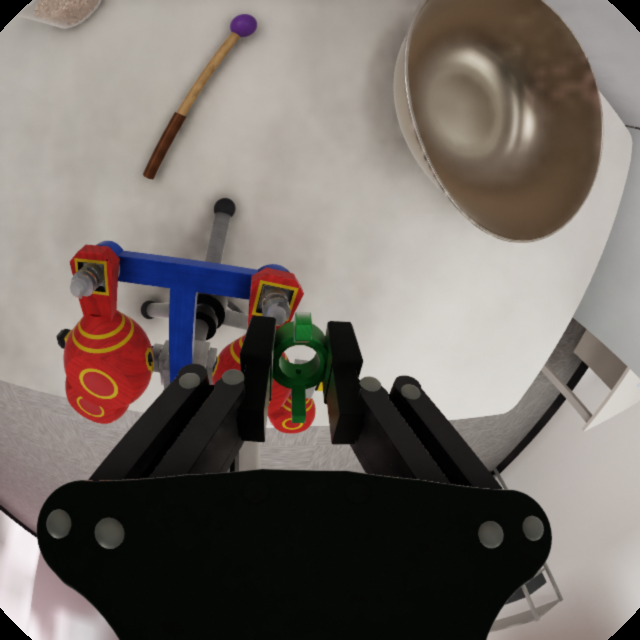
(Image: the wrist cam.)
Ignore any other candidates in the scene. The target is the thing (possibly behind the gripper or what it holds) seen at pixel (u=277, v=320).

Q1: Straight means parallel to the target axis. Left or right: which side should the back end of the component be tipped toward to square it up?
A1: Right
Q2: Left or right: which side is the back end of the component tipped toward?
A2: Left
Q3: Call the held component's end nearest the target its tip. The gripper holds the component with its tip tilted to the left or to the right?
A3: The tip is tilted to the right.
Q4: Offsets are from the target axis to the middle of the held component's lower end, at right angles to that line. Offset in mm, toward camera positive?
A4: 1.4 mm
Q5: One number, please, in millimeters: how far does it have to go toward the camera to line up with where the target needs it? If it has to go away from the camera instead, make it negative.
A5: -1.4 mm
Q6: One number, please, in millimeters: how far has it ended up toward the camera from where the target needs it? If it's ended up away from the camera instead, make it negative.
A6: +1.4 mm
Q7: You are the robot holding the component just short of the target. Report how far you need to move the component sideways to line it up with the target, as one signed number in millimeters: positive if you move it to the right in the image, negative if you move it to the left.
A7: -6.1 mm
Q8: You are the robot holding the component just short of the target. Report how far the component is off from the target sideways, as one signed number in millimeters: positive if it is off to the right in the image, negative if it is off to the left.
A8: +6.1 mm
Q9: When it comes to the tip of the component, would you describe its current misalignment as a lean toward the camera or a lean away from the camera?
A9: Away
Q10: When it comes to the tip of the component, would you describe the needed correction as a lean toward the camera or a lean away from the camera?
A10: Toward
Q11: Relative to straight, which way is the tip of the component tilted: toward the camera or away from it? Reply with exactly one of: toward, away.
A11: away
